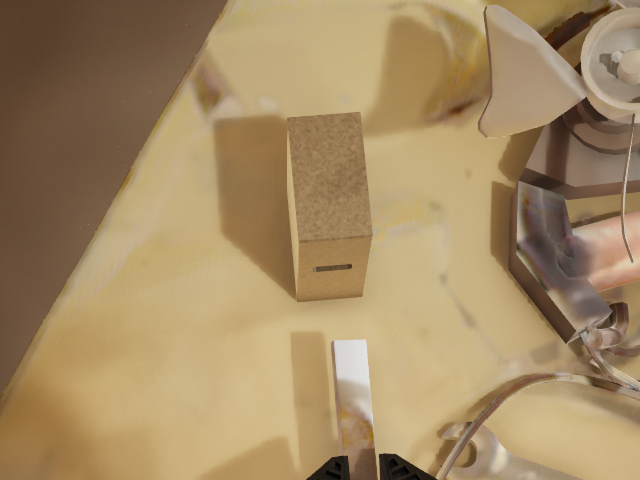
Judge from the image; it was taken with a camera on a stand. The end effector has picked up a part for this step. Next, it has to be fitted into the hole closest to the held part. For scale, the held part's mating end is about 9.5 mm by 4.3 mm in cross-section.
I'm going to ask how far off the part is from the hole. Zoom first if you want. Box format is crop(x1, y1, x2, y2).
crop(170, 170, 480, 480)
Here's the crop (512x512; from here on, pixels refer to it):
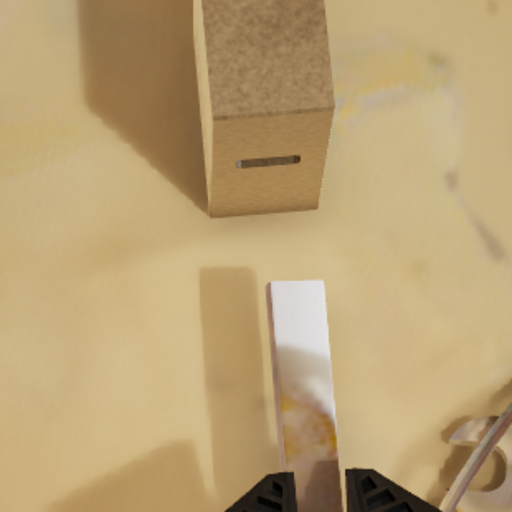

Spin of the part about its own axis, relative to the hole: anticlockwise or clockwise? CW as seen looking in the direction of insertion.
clockwise

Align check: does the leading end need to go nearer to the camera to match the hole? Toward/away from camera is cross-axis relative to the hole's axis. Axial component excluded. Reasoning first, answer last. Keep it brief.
Leading end at (294, 283), hole at (268, 161)
Gap along the axis ≈ 20.2 mm
Pushed straight in, it lands at (282, 165)
Its miss has a component of 4.6 px further from the camera
Scale that way ≈ 1.51 px/mm
Offset = 4.6 / 1.51 = 3.0 mm
=> yes

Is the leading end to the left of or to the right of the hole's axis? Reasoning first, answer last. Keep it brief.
Leading end at (294, 283), hole at (268, 161)
Gap along the axis ≈ 20.2 mm
Pushed straight in, it lands at (282, 165)
Its miss has a component of 14.3 px to the right
Scale that way ≈ 6.02 px/mm
Offset = 14.3 / 6.02 = 2.4 mm
=> right

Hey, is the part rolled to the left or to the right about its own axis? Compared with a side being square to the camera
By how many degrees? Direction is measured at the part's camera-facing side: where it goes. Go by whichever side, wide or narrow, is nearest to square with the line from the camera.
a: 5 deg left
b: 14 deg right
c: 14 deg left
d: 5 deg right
b
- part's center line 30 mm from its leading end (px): (310, 463)
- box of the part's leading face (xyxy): [263, 279, 324, 287]
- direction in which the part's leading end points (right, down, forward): [-0.08, -0.96, 0.26]
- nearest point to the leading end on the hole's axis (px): (279, 280)
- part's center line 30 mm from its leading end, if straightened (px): (311, 463)
